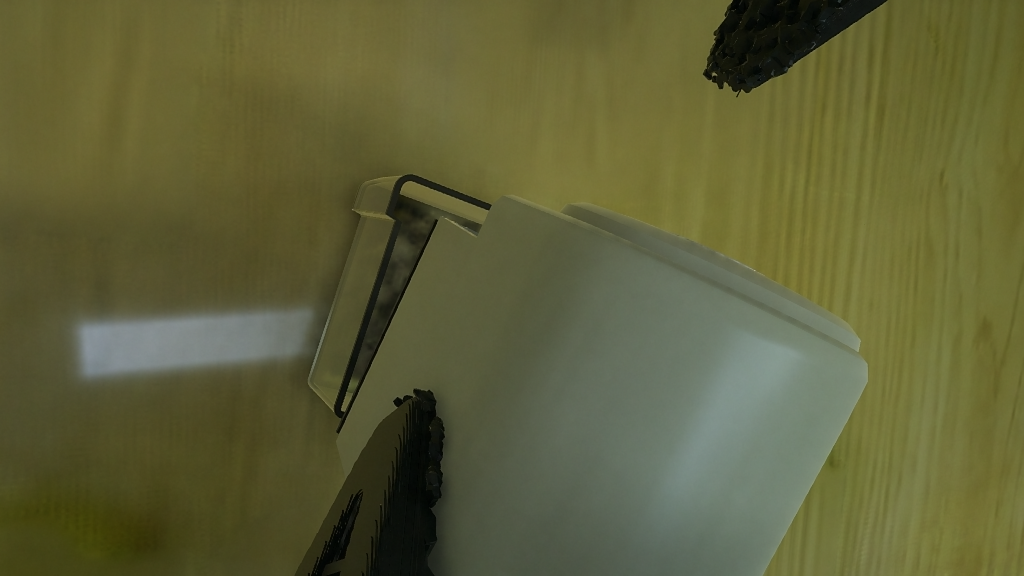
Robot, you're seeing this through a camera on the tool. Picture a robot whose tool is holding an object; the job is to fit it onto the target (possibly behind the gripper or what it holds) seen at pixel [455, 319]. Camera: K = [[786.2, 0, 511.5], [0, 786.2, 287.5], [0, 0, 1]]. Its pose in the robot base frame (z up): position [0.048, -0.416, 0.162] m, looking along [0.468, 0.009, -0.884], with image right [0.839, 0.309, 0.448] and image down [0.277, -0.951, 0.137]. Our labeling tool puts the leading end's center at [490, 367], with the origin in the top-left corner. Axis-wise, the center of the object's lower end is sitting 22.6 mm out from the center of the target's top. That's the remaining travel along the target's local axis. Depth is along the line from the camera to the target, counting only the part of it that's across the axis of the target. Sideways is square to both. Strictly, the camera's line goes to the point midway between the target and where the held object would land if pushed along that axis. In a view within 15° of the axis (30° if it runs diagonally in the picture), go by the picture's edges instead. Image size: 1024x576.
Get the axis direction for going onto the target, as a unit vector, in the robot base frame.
[0.00, 0.00, -1.00]
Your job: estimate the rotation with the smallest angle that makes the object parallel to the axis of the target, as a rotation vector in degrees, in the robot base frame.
[-7, 6, 0]
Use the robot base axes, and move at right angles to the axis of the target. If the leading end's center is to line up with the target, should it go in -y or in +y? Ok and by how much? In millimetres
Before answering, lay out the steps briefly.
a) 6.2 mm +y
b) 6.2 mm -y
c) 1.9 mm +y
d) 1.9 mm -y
Move down in the image ≈ -6.0 mm, along [-0.16, -0.99, 0.00]
Move away from the camera ≈ -1.6 mm, along [0.99, -0.16, 0.00]
y: -6.0 × -0.99 + -1.6 × -0.16 = 6.2 mm
=> a
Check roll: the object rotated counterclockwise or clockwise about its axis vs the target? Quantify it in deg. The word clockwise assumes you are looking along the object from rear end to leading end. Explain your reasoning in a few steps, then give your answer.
Across its leading end, its midline runs from [441, 471] to [541, 261]
Matched to the target, that would run from [449, 473] to [533, 258]
So it's rolled about 5° clockwise
=> clockwise, 5°
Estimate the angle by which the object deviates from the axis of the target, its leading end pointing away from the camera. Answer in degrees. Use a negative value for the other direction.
5
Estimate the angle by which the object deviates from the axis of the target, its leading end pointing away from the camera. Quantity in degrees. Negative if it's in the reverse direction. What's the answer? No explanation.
5
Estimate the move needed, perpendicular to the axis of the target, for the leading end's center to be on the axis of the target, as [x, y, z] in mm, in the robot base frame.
[-0.6, 6.2, 0.0]
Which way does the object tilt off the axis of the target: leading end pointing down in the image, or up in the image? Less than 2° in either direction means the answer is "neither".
up
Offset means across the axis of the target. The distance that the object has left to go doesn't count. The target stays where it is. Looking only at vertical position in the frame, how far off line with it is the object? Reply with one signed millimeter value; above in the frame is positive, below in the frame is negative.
-6.0 mm
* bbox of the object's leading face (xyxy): [333, 213, 634, 501]
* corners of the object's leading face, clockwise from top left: [436, 213], [634, 304], [537, 501], [333, 436]
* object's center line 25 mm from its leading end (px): [531, 412]
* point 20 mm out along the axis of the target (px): [492, 336]
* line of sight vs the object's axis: 26°
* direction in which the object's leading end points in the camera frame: [-0.31, -0.23, 0.92]
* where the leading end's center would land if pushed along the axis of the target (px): [449, 345]
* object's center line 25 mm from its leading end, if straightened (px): [549, 399]
